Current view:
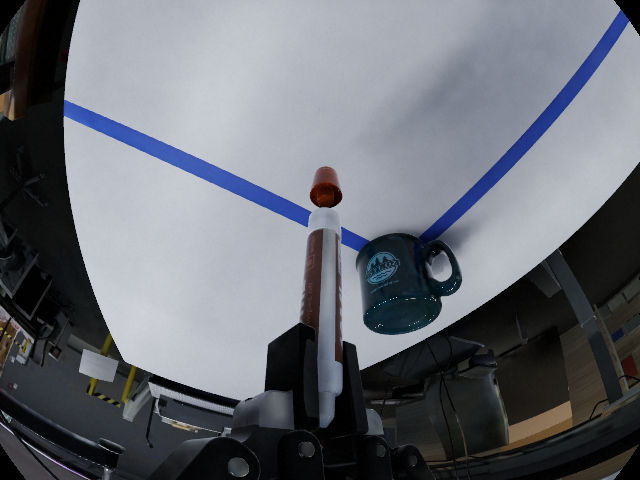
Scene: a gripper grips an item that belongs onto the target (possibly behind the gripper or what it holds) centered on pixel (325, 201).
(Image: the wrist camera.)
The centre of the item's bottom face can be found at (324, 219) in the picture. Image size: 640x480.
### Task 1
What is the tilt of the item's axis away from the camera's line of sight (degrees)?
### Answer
40°

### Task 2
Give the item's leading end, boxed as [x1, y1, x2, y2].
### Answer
[309, 207, 340, 231]

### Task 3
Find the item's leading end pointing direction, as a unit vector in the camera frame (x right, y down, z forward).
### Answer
[0.04, -0.70, 0.71]

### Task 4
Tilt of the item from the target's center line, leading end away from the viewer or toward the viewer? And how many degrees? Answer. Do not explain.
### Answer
toward, 1°

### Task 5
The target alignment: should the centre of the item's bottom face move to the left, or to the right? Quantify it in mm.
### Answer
right, 0.2 mm

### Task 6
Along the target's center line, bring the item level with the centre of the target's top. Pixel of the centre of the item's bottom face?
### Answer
(324, 213)

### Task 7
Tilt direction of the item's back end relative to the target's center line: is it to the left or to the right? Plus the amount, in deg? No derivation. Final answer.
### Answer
left, 1°

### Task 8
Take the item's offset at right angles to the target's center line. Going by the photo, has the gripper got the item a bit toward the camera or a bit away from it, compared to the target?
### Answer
A bit away from the camera, 8.2 mm.

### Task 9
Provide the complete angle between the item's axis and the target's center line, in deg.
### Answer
1°
